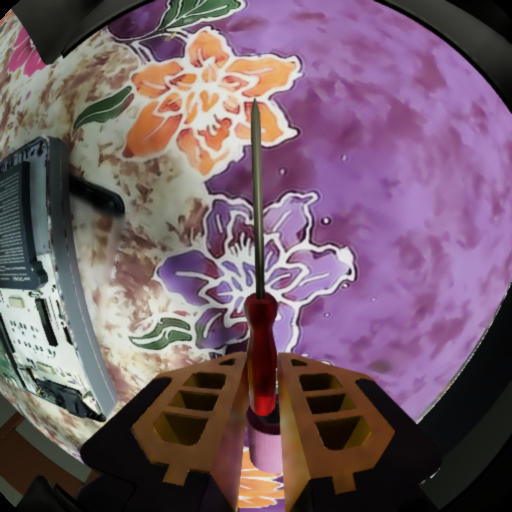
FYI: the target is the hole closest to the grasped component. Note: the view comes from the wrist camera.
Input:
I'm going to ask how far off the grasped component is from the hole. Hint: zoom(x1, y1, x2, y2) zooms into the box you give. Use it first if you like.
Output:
zoom(170, 340, 310, 480)
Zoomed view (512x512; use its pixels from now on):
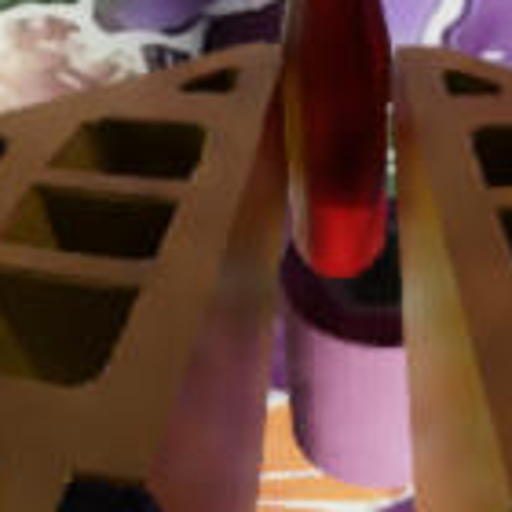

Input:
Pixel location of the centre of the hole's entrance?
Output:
x=387, y=266

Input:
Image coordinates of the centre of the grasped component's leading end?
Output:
x=340, y=256

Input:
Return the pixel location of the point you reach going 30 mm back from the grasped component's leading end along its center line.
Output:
x=336, y=85

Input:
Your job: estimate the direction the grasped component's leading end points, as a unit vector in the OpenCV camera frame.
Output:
[0.03, 0.96, 0.28]

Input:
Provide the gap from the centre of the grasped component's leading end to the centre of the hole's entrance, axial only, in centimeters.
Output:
0.61 cm

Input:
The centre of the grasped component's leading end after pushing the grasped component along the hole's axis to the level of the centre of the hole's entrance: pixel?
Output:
x=340, y=286

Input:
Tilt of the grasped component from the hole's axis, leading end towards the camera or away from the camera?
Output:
Away

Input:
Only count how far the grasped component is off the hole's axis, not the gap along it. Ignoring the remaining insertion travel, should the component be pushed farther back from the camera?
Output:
Yes.

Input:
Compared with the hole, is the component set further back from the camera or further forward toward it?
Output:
Further forward

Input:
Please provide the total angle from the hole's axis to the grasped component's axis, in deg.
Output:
4.9°
